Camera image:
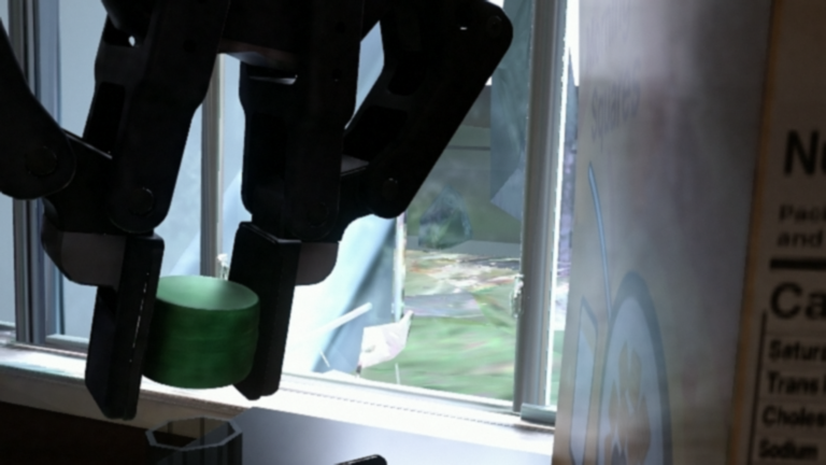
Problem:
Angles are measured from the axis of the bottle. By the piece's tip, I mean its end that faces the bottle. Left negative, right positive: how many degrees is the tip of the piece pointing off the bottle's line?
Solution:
-7°
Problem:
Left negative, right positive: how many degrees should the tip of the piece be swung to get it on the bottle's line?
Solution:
7°
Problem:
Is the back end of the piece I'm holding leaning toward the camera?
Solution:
Yes.
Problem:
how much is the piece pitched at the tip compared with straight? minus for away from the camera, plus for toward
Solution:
-8°
